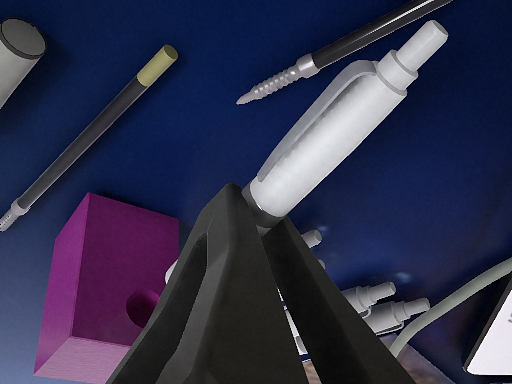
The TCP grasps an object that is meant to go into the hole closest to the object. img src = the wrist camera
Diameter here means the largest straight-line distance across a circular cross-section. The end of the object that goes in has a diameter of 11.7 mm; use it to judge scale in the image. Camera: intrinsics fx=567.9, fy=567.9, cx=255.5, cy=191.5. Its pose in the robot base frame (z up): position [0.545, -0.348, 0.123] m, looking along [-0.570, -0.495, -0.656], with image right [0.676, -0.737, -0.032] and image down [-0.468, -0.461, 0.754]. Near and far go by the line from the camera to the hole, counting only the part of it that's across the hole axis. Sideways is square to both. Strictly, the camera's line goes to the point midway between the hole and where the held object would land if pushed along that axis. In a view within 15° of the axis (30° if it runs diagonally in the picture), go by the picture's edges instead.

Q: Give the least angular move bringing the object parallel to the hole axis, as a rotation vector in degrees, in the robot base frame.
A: [1, -5, 1]
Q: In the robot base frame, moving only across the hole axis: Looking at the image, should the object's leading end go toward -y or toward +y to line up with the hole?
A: +y
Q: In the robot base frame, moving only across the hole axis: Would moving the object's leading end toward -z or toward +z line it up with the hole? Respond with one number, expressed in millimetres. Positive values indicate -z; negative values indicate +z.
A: -0.1
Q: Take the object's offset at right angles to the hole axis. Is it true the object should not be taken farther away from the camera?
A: Yes
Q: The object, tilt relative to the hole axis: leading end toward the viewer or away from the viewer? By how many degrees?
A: toward, 5°
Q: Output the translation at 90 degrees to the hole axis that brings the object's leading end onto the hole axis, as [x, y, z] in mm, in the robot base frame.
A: [-0.3, 2.1, 0.1]
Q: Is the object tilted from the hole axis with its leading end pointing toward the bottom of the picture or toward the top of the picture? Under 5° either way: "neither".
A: neither
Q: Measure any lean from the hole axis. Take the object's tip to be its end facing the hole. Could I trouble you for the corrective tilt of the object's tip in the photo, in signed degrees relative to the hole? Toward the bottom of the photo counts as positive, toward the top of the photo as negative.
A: -2°
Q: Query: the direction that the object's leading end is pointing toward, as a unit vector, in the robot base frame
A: [-0.99, -0.13, 0.09]
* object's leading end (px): (183, 283)
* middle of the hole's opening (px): (146, 308)
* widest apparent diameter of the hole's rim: 43 px
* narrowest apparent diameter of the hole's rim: 37 px
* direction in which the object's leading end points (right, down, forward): [-0.57, 0.59, 0.57]
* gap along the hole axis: 19.6 mm
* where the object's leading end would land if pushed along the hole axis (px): (152, 310)
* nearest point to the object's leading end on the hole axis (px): (176, 280)
